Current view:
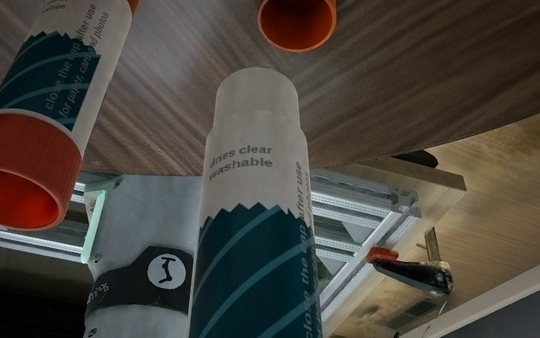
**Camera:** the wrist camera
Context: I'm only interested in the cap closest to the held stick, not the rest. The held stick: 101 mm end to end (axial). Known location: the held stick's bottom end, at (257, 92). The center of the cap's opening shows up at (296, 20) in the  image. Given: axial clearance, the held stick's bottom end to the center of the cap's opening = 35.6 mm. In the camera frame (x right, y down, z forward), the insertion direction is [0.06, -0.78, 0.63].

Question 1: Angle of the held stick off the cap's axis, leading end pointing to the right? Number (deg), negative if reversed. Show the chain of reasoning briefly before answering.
Leading end at (257, 92)
50 mm back along its center line: (255, 230)
If it were straight, that would be at (241, 241)
The difference has a component of 13.3 px to the right
At about 4.38 px/mm, that's 13.3 / 4.38 = 3.0 mm
Its tail end leans asin(3.0 / 50) = 3° that way, so its leading end points to the left
Final answer: -3

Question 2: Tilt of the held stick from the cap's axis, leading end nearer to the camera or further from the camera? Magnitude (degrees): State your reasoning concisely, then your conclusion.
If it were straight, the held stick would be seen about 43° from end-on
It's seen about 38° from end-on
Its tail end leans 43 - 38 = 5° nearer to the camera, so its leading end points further from the camera
Final answer: Further, 5 deg

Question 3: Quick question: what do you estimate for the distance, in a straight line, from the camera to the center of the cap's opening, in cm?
18.6 cm

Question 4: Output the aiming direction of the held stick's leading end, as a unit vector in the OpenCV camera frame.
[-0.01, -0.72, 0.69]

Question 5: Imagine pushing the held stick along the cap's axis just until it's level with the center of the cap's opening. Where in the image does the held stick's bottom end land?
(264, 18)
